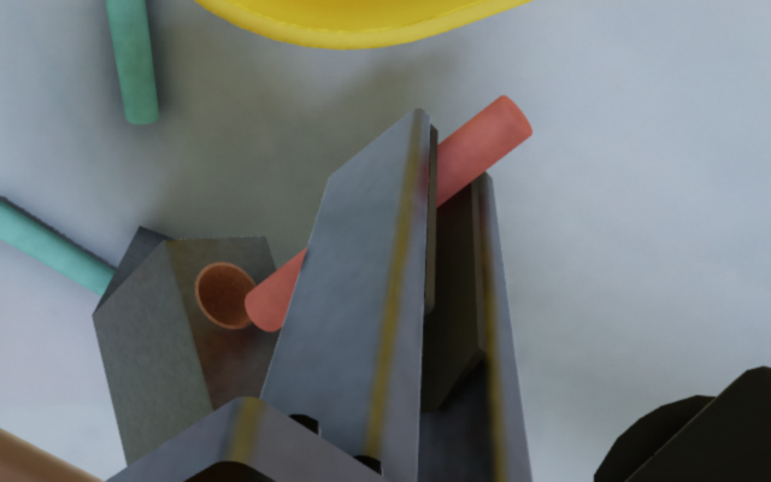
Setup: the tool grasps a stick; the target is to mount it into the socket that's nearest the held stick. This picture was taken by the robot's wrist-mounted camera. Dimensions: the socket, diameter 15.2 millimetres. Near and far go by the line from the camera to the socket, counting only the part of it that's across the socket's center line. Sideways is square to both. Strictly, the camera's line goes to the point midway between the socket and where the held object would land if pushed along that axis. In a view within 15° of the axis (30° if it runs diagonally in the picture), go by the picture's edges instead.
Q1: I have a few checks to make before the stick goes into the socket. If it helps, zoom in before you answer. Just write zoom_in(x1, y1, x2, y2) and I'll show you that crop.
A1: zoom_in(140, 210, 350, 420)
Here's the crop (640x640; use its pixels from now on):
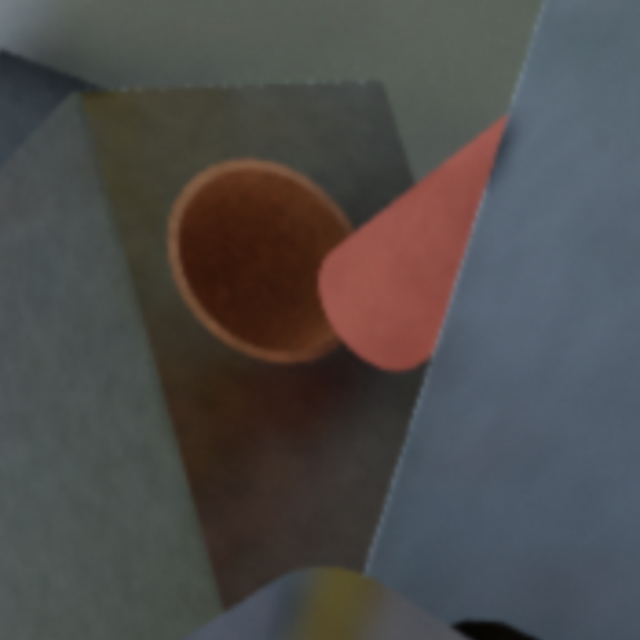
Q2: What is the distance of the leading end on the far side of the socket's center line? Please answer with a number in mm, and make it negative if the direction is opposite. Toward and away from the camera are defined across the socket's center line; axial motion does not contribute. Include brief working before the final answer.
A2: Leading end at [372, 310], socket at [270, 259]
Gap along the axis ≈ 5.7 mm
Pushed straight in, it lands at [334, 338]
Its miss has a component of 0.8 px farther from the camera
Scale that way ≈ 10.58 px/mm
Offset = 0.8 / 10.58 = 0.1 mm
Answer: 0.1
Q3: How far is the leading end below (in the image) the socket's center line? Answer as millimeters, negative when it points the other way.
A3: 7.8
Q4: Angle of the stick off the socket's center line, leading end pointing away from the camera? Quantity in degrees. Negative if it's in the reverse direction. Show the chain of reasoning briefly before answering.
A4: Leading end at [372, 310]
10 mm back along its center line: [460, 242]
If it were straight, that would be at [443, 257]
The difference has a component of 25.0 px farther from the camera
At about 10.46 px/mm, that's 25.0 / 10.46 = 2.4 mm
Its rear end leans asin(2.4 / 10) = 14° that way, so its leading end points closer to the camera
Answer: -14
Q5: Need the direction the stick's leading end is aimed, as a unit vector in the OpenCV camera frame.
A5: [-0.72, 0.54, 0.44]
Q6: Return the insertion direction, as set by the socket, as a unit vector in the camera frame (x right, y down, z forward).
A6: [-0.62, 0.45, 0.64]
